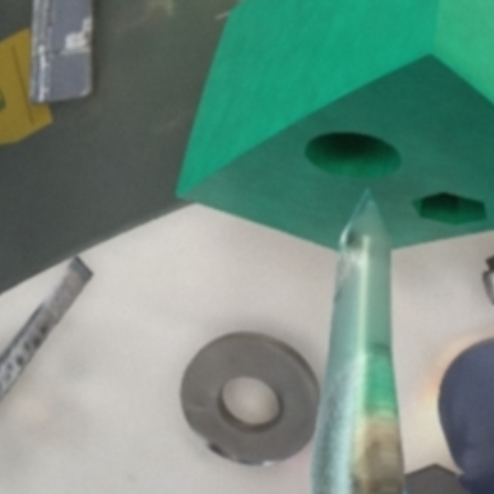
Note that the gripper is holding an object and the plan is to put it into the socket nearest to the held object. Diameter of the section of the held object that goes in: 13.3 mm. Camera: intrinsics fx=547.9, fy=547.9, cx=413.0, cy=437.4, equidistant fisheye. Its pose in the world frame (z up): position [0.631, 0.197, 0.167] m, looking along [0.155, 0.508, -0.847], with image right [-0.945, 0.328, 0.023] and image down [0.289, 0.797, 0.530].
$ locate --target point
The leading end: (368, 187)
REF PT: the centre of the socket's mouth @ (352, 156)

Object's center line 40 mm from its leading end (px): (357, 437)
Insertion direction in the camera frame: [0.10, -0.99, -0.01]
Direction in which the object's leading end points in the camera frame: [0.04, -0.99, -0.12]
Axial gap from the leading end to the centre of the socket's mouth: 2.5 mm
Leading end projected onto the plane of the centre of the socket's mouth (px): (370, 173)
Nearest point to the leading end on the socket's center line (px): (350, 170)

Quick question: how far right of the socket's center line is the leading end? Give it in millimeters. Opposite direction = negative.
3.1

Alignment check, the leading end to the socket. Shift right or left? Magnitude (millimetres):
Left, 3.1 mm

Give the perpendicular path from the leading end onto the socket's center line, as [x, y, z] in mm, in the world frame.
[1.1, -3.7, 4.6]

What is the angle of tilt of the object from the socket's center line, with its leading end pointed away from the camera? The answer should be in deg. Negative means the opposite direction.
-6

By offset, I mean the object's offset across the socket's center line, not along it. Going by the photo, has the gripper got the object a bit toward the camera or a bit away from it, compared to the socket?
A bit away from the camera, 5.2 mm.

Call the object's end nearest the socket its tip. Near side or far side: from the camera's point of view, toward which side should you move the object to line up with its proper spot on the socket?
Near side

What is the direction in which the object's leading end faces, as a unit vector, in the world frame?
[-0.34, -0.84, -0.42]
